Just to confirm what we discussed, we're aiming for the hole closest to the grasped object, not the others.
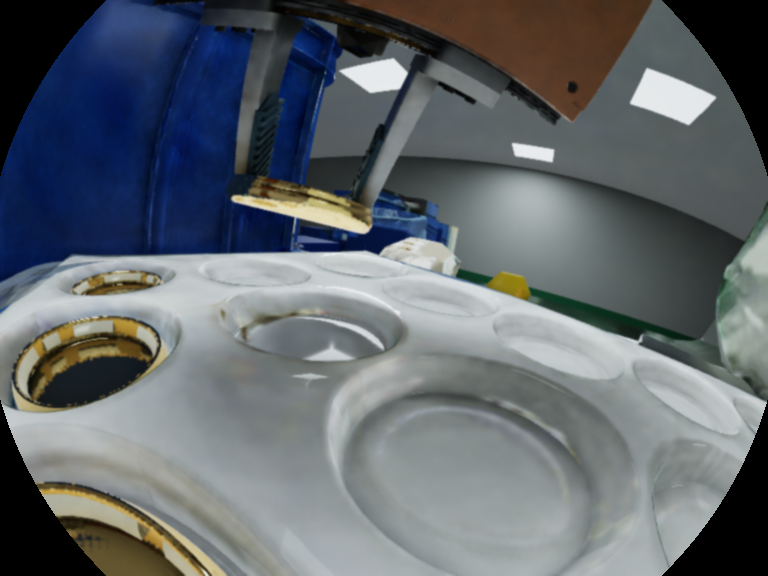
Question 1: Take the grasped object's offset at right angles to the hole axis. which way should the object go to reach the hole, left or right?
right
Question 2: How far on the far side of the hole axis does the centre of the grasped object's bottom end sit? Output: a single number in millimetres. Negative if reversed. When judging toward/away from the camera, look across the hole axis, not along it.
8
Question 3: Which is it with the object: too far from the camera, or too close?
Too far from the camera, 8 mm.
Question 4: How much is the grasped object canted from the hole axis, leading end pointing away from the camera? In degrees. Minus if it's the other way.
-1
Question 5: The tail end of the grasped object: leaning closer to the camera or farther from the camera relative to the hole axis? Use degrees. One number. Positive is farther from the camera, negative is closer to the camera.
1
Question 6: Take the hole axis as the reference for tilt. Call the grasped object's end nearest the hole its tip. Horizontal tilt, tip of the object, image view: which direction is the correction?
Right
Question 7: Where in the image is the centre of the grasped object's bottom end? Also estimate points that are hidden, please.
[296, 216]
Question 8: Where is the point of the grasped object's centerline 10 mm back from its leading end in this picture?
[302, 194]
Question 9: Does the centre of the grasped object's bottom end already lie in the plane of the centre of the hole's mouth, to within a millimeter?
No
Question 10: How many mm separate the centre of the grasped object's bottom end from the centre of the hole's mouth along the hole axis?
41 mm
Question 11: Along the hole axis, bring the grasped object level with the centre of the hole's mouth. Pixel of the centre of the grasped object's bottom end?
[287, 304]
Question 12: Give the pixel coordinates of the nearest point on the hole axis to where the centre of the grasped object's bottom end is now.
[324, 219]
